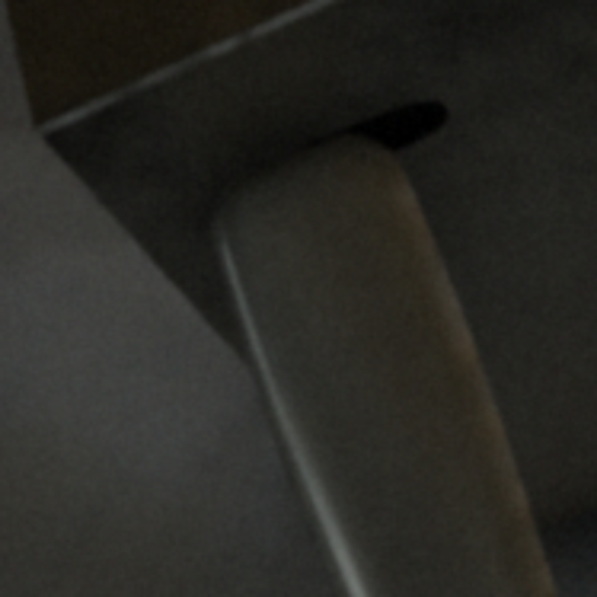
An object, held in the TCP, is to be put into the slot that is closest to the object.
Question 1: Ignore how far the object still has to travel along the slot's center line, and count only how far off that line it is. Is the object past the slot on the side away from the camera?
No
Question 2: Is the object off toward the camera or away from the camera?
toward the camera
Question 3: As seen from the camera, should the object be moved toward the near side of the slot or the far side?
far
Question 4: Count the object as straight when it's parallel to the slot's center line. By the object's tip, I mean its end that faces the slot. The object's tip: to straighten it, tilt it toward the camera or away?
Away, by 8°.
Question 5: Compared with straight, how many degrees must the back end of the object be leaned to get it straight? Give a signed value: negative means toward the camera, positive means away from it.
-8°
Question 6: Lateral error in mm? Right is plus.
-3.1 mm
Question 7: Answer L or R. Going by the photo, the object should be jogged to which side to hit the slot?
R
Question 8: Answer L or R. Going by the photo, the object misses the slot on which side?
L
